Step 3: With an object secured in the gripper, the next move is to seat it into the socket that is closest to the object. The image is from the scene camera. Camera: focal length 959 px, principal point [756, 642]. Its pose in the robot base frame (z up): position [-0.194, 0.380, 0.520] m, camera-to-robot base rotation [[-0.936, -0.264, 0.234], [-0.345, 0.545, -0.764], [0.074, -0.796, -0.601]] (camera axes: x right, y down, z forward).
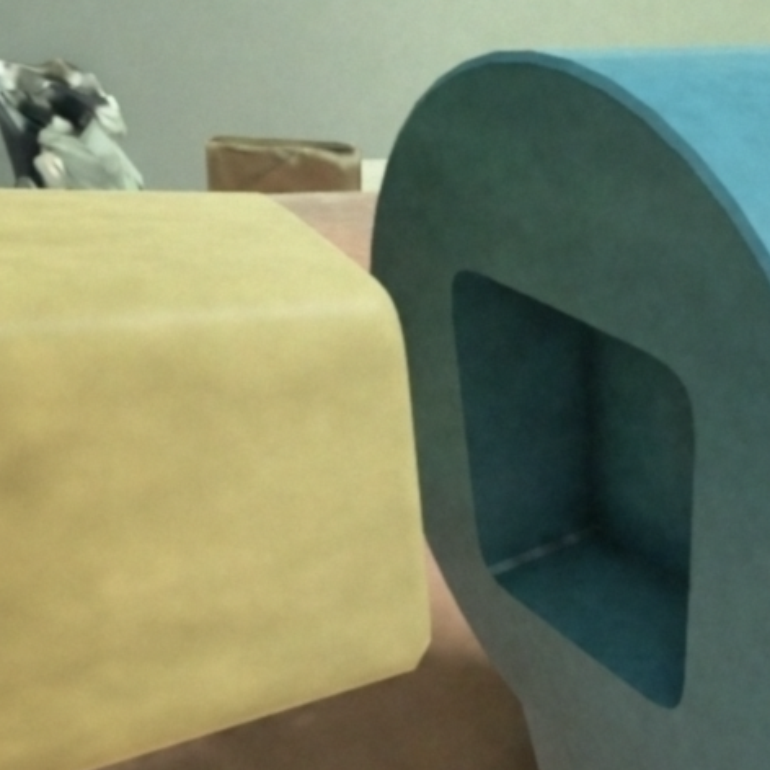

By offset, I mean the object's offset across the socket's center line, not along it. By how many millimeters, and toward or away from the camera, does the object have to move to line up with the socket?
6.7 mm toward the camera.

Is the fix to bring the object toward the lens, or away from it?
Toward the lens, 6.7 mm.

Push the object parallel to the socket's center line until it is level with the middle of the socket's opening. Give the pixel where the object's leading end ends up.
[496, 392]

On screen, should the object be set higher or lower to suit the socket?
lower

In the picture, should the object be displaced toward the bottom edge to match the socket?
Yes

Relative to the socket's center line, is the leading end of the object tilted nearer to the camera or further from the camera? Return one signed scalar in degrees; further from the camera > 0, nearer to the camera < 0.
-6

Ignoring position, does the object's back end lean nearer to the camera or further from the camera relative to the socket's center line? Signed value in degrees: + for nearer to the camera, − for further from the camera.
-6

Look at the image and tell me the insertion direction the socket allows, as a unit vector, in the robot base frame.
[-0.41, -0.91, 0.00]

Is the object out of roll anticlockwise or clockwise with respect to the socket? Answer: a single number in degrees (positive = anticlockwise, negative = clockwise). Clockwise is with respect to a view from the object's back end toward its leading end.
+1

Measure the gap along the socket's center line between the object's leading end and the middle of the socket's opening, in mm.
15.6

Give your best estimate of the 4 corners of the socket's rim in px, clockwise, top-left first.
[444, 256], [697, 373], [684, 726], [481, 574]

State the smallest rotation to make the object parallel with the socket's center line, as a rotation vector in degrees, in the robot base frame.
[-3, 1, 9]

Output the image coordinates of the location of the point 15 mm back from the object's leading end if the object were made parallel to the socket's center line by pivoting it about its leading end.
[202, 472]

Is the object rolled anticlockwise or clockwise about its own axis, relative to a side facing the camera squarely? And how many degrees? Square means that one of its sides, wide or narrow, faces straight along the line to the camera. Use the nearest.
23° clockwise

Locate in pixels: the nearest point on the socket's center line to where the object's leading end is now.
[435, 543]

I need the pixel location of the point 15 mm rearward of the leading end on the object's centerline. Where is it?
[191, 453]

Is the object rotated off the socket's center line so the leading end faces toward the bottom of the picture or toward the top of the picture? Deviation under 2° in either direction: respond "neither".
Down

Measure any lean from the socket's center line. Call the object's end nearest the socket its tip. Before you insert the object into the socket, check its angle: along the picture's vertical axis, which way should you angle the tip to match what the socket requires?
Up

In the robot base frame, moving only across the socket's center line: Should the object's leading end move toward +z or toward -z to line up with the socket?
-z

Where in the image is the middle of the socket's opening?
[566, 495]

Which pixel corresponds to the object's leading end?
[360, 429]

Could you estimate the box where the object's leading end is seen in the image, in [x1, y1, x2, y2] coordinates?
[278, 191, 443, 671]

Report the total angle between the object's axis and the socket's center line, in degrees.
10
